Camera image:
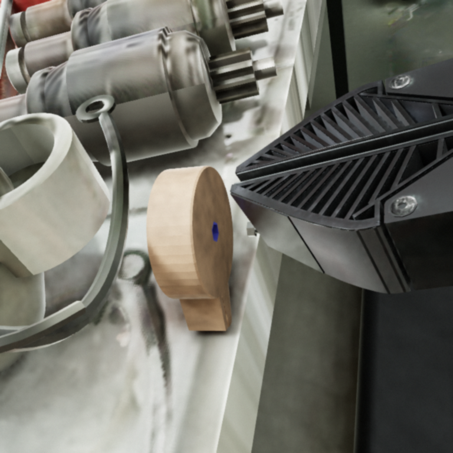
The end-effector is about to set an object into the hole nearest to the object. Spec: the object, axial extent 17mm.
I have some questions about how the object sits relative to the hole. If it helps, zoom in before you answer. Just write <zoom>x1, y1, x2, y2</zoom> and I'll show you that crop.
<zoom>190, 180, 290, 280</zoom>
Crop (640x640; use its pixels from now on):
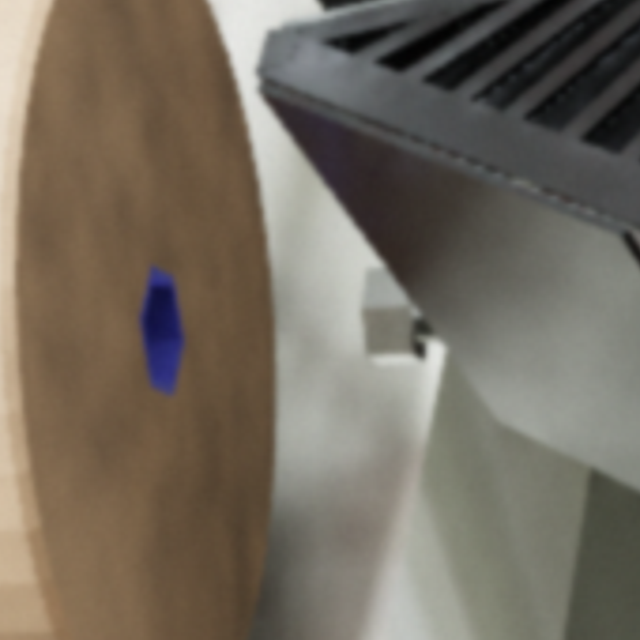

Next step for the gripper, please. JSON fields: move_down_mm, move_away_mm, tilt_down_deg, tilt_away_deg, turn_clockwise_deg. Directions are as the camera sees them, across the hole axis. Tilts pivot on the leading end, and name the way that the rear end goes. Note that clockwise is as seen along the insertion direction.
{"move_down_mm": 0.2, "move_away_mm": -0.1, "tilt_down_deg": -1, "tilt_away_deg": -1, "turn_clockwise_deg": 0}
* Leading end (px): (372, 316)
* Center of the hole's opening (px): (162, 330)
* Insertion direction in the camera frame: [-0.96, 0.05, 0.28]
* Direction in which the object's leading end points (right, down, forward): [-0.96, 0.04, 0.27]
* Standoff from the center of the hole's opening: 11.1 mm
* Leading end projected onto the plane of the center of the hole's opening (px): (163, 327)
